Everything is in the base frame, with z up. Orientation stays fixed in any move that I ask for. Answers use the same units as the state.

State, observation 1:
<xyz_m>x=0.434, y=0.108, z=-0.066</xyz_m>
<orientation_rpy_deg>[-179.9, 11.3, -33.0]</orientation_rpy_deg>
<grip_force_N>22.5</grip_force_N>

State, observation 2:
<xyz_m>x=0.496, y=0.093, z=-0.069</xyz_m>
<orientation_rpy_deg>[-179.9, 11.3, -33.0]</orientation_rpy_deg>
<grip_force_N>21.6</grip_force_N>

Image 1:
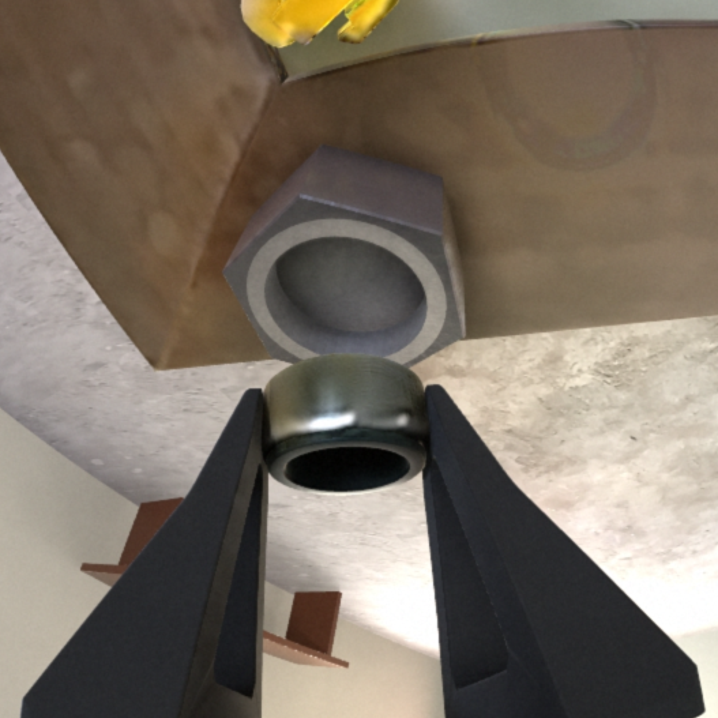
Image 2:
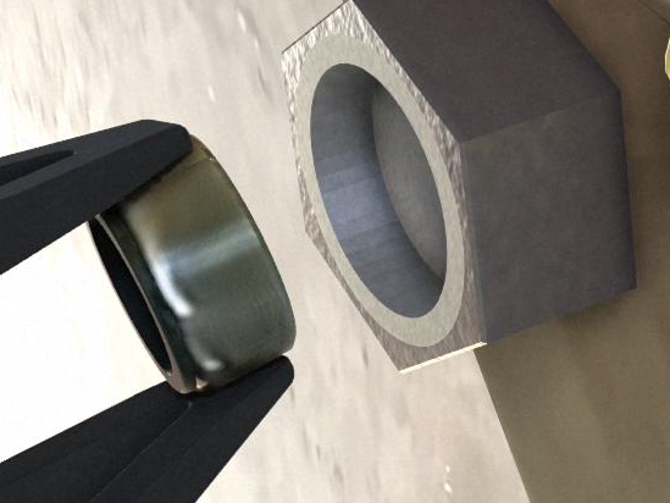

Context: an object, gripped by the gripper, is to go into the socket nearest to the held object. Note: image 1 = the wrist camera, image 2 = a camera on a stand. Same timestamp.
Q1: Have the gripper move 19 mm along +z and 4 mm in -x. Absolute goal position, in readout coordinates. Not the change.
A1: x=0.492, y=0.093, z=-0.050
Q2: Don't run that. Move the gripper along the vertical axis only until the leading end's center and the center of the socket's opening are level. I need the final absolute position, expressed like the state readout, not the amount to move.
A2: x=0.496, y=0.093, z=-0.087
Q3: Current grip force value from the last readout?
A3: 21.6 N
